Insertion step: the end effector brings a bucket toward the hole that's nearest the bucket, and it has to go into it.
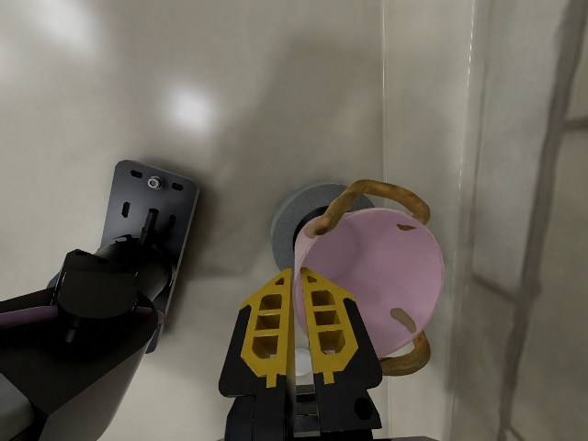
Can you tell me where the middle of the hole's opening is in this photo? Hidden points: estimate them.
(329, 241)
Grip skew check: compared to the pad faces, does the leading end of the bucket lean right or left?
left
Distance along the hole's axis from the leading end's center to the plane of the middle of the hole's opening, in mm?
5.8 mm
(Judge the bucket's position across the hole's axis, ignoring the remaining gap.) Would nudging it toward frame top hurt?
No
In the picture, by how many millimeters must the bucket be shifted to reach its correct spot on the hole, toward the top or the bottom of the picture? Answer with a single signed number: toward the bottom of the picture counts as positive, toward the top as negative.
-4.2 mm
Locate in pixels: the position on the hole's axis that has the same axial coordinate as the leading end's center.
(330, 243)
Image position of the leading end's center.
(327, 247)
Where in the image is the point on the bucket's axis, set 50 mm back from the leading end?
(346, 265)
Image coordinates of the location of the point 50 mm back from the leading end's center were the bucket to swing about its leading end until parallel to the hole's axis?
(345, 270)
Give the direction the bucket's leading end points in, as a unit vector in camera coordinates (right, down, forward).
[-0.15, -0.16, 0.98]
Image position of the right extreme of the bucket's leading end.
(359, 245)
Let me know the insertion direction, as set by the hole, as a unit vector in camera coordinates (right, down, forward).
[-0.14, -0.24, 0.96]
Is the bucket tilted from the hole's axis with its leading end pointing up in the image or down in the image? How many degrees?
down, 4.8°
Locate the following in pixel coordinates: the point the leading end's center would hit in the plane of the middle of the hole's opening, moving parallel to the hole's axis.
(326, 245)
